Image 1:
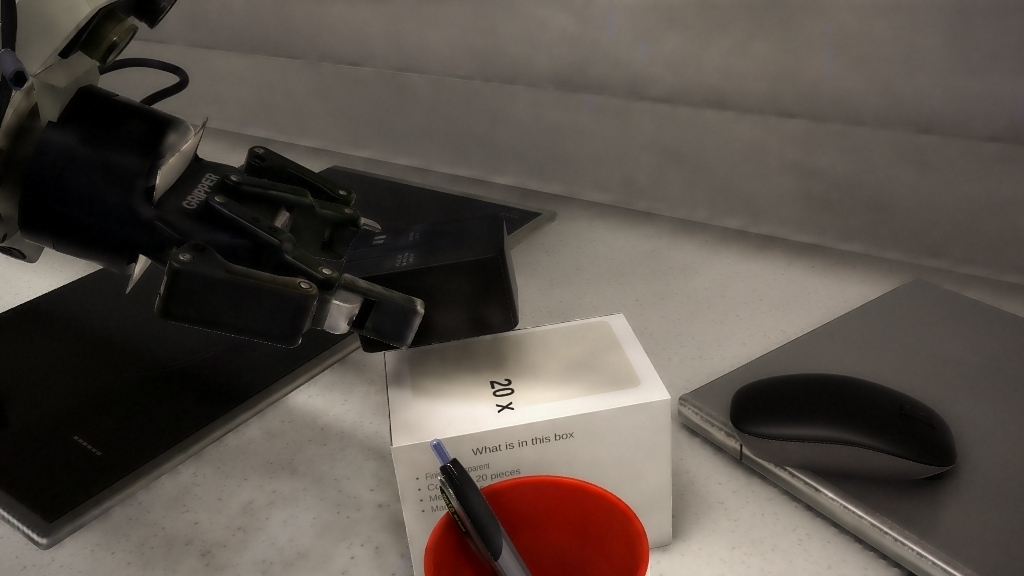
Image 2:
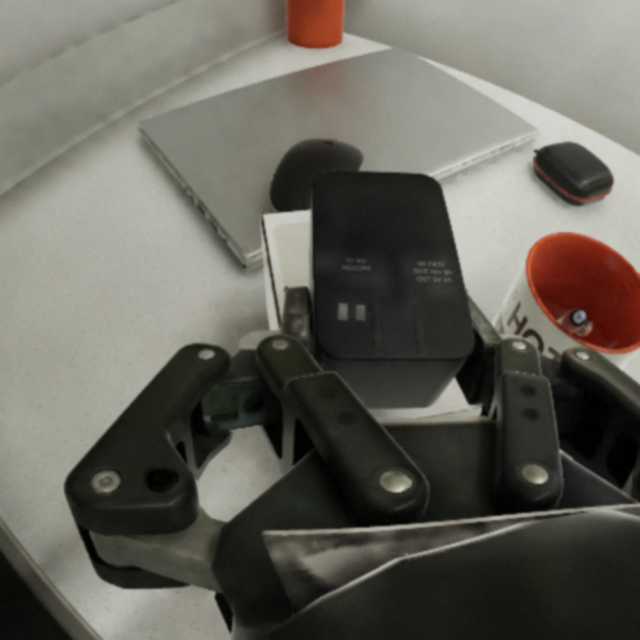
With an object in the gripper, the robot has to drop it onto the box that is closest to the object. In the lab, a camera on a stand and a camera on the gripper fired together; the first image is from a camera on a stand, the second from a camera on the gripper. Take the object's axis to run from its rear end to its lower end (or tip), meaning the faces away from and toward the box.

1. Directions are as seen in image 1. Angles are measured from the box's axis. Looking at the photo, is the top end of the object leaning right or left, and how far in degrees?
Left, 5°
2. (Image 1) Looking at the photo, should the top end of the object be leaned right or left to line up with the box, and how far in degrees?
Right, 5°
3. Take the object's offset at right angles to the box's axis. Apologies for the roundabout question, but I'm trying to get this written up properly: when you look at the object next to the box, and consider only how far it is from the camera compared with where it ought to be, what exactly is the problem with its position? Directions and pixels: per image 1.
It's too far from the camera
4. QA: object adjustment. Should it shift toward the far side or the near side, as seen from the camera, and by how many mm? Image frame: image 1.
Near side, 6 mm
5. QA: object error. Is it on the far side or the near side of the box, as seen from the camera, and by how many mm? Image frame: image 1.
Far side, 6 mm
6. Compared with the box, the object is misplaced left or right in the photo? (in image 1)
Left
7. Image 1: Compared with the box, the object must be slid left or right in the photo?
Right
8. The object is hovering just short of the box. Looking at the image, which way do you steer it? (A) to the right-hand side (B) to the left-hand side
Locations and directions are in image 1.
A
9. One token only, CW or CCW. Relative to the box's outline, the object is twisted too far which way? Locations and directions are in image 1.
CW
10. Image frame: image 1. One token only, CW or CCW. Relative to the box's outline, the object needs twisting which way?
CCW
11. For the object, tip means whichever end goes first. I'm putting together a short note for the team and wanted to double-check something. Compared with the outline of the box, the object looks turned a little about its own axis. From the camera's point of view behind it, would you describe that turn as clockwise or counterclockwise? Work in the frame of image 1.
Clockwise
